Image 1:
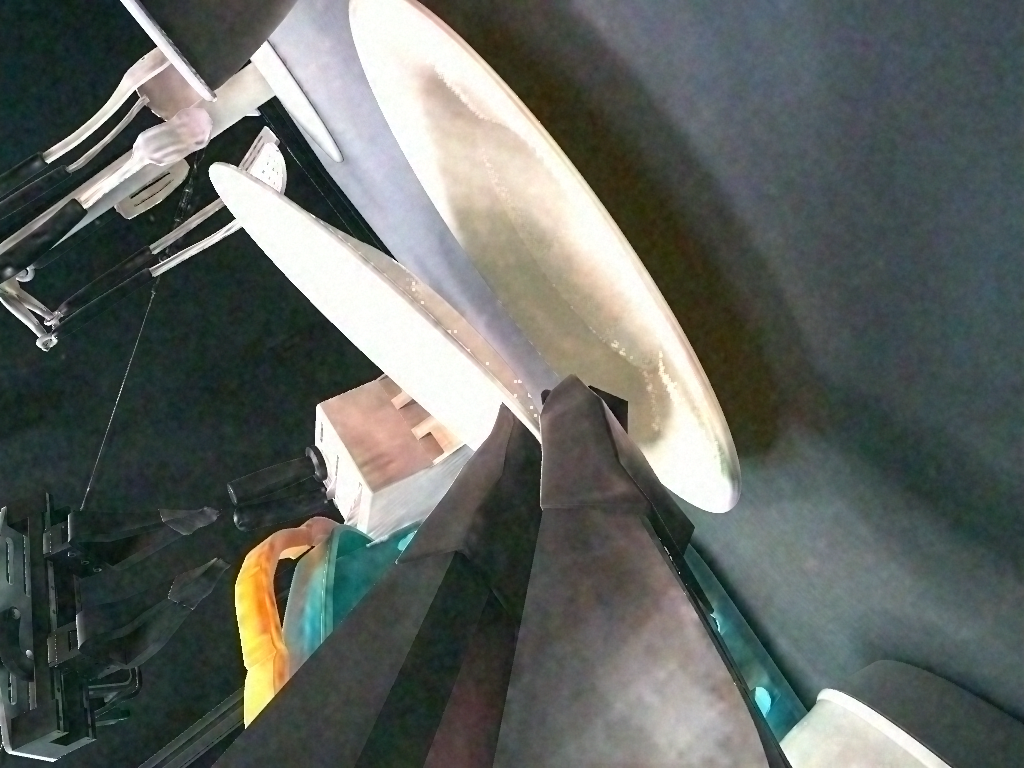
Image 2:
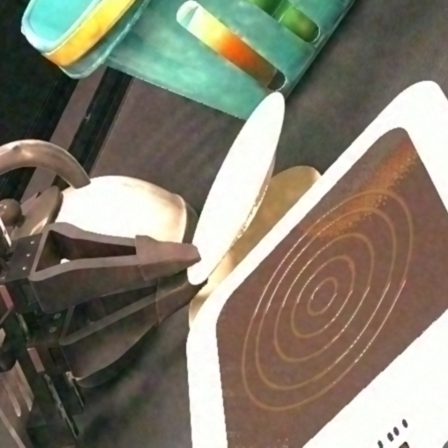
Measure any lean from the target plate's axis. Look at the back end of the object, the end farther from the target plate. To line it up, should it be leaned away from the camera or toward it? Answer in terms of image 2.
Toward it
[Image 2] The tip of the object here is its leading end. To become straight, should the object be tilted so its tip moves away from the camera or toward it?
It should be tilted so its tip moves away from the camera.
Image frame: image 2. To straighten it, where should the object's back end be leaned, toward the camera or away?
It should be leaned toward the camera.
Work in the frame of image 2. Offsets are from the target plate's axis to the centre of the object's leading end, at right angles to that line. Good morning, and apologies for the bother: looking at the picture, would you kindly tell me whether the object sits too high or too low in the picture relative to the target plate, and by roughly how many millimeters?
Too high, by 22.1 mm
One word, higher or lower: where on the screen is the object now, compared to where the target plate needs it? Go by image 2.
higher
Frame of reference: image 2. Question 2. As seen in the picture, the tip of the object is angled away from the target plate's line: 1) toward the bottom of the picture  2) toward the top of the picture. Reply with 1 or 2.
2
